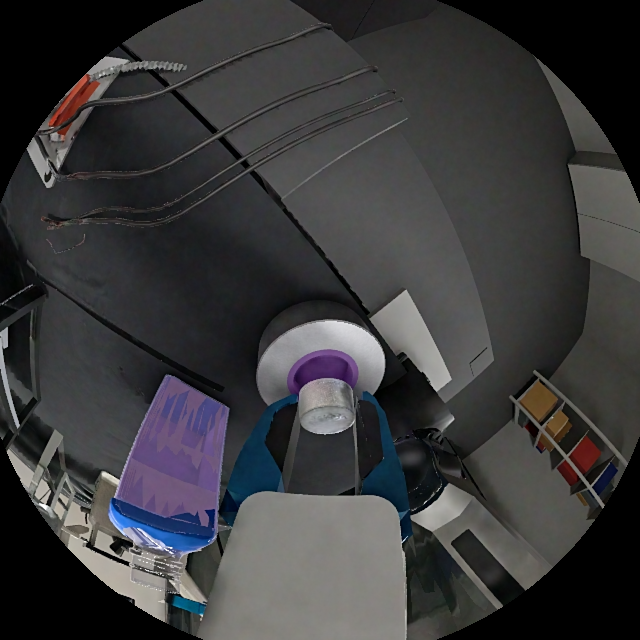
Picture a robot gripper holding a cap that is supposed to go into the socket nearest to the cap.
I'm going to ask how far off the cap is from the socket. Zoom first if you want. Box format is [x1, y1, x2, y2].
[260, 320, 390, 450]
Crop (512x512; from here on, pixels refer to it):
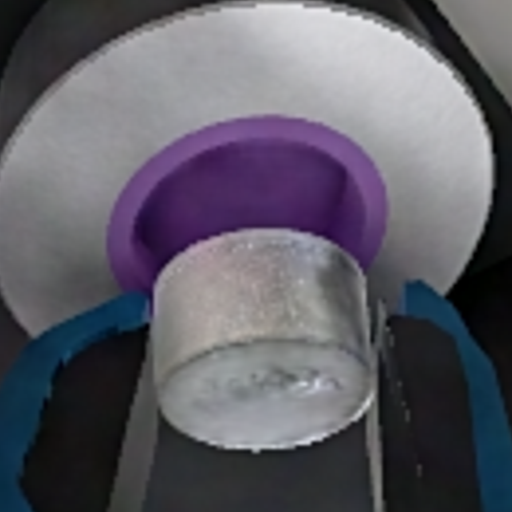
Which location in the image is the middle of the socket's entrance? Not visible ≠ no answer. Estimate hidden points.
(250, 236)
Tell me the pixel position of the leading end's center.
(259, 297)
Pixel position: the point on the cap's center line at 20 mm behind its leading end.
(265, 384)
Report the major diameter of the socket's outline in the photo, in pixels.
237 px
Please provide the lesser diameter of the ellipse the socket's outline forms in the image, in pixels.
178 px
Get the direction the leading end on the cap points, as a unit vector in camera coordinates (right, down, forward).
[-0.04, -0.56, 0.83]
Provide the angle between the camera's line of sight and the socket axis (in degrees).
42°
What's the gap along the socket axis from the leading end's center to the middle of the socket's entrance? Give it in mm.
7.6 mm
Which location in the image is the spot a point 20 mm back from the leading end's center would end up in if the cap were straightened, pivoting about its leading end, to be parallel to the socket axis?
(281, 373)
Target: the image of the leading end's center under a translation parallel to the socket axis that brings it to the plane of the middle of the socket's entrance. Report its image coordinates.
(252, 271)
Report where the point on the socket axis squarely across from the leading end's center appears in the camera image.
(258, 262)
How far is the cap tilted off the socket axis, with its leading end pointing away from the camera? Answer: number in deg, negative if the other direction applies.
-7
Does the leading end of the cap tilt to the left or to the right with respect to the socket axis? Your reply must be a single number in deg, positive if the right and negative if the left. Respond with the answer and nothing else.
9
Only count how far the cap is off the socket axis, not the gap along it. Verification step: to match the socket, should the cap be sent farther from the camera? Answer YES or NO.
NO
